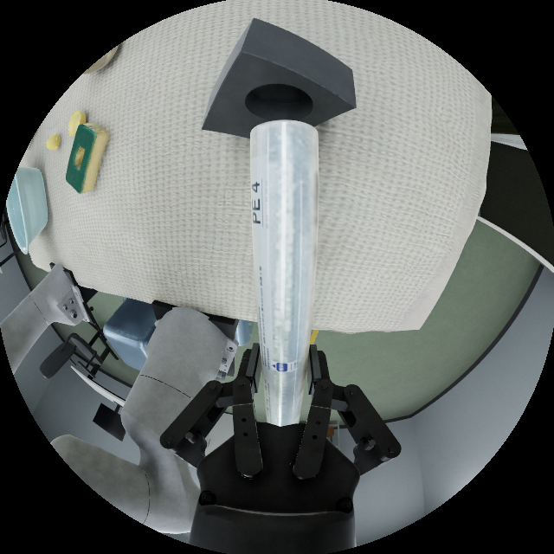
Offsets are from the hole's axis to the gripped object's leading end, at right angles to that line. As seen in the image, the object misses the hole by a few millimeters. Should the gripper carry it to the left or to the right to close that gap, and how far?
To the left, 4.5 mm

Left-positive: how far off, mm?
-4.5 mm

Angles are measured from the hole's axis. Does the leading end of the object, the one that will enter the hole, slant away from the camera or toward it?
toward

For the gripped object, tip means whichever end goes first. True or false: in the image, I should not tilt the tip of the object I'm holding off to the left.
True

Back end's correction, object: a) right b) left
b
